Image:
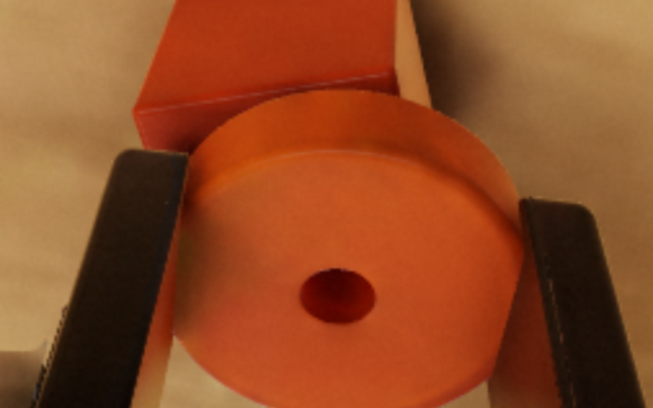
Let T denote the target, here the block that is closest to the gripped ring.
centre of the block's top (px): [294, 220]
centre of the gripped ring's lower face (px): [344, 230]
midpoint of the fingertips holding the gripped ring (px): [343, 239]
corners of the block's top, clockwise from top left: [125, 111], [395, 66], [452, 323], [208, 353]
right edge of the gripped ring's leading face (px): [522, 247]
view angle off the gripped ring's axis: 41 deg
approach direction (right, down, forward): [0.11, -0.45, 0.89]
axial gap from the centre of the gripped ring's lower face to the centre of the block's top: 1.8 mm
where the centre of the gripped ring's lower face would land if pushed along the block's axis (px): [345, 220]
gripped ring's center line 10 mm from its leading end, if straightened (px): [340, 292]
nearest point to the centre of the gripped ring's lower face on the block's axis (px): [293, 230]

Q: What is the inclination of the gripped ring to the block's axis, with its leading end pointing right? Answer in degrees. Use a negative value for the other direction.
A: -1

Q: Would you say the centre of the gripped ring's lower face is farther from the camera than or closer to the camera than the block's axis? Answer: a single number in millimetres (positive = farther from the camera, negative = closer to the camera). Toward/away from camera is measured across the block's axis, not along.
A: -0.7

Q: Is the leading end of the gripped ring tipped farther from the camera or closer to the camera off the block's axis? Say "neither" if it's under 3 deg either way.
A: closer

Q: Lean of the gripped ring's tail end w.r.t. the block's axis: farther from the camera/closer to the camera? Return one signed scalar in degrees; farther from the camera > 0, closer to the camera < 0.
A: 4
